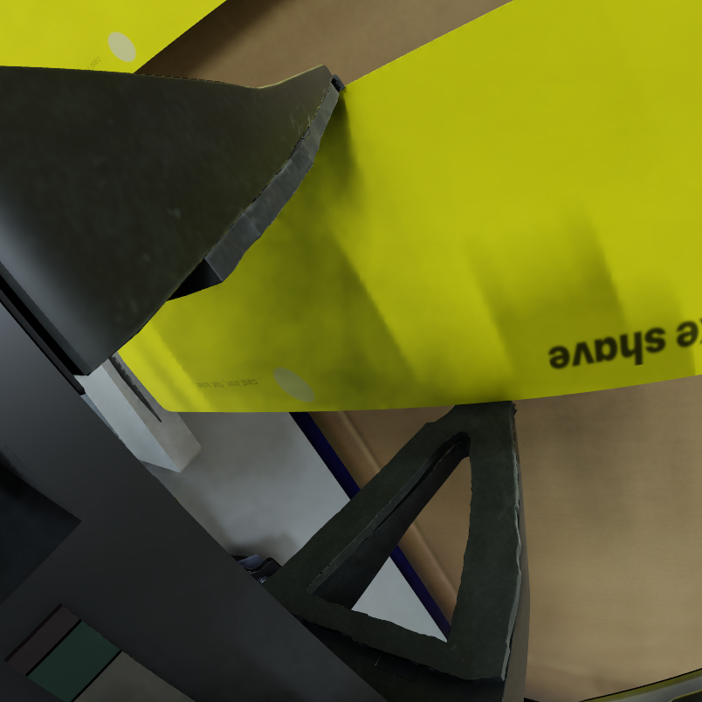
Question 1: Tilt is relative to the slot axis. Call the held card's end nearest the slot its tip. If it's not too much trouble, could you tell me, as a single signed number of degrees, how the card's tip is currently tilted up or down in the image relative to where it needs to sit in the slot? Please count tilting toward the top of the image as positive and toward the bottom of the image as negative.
-4°
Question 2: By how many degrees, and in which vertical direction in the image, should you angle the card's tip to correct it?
4° up
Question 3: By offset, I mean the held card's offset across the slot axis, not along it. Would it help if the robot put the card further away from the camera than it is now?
Yes
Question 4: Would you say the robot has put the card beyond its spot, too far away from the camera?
No
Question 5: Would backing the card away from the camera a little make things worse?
No
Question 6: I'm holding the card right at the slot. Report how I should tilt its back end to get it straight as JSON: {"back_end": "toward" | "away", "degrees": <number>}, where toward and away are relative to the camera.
{"back_end": "toward", "degrees": 3}
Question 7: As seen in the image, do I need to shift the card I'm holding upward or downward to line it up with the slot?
downward
